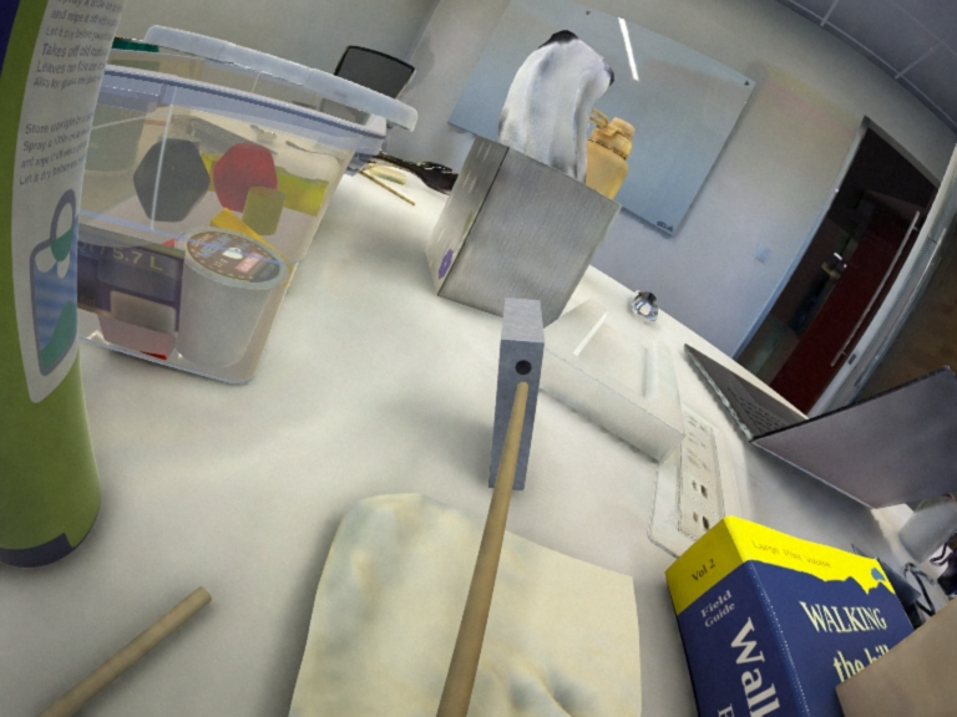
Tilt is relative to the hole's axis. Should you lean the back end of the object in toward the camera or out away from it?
toward

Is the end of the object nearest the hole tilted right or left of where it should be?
right

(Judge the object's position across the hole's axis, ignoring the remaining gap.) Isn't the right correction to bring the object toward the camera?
Yes
